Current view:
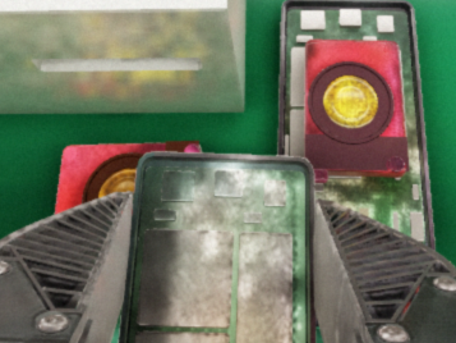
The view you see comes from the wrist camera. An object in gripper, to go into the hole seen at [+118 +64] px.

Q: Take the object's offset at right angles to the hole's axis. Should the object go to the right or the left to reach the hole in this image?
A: The left
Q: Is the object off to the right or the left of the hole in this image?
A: The right
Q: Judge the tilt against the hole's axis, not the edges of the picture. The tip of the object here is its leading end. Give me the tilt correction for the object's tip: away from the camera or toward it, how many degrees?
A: Away from the camera, 3°
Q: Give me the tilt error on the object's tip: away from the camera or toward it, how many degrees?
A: Toward the camera, 3°
